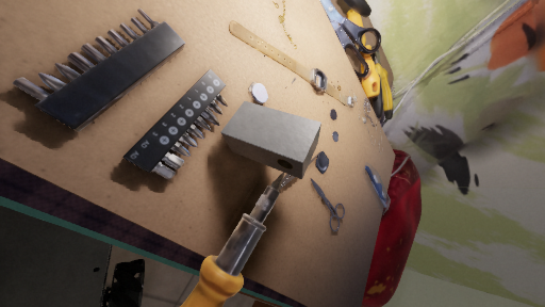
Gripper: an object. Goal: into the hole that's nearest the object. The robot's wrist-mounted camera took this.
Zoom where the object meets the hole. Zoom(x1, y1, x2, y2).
zoom(230, 130, 340, 240)
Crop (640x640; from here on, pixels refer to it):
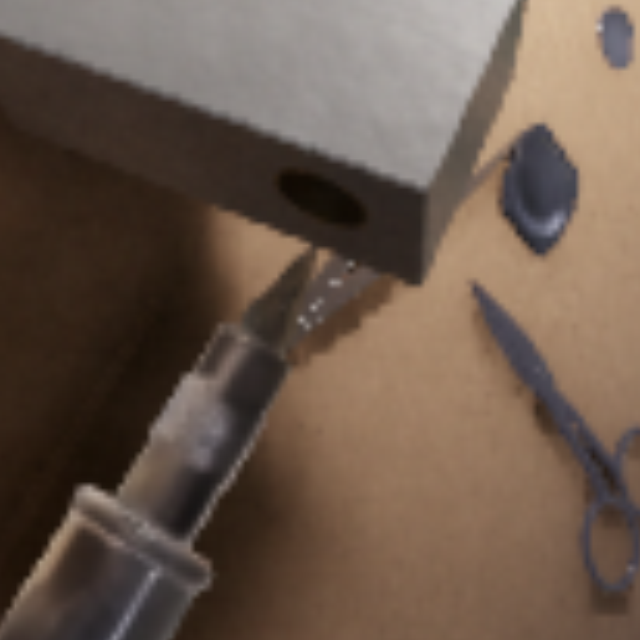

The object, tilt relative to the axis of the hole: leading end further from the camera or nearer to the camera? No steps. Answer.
nearer

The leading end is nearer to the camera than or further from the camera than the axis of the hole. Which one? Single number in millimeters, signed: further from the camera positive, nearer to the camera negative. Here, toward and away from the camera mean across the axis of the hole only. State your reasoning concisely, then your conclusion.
Leading end at (315, 249), hole at (320, 199)
Gap along the axis ≈ 3.3 mm
Pushed straight in, it lands at (326, 227)
Its miss has a component of 22.4 px further from the camera
Scale that way ≈ 3.08 px/mm
Offset = 22.4 / 3.08 = 7.3 mm
Final answer: 7.3

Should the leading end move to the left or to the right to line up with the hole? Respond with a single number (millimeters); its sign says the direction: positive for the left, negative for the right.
2.2

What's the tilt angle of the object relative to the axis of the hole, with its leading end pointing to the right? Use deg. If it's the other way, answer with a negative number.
4

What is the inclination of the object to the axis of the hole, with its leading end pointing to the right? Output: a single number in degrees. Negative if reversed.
4
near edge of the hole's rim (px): (329, 181)
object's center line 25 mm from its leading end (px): (210, 423)
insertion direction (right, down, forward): [0.44, -0.79, 0.41]
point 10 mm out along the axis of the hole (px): (285, 268)
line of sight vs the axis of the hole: 67 deg
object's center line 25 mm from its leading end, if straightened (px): (225, 429)
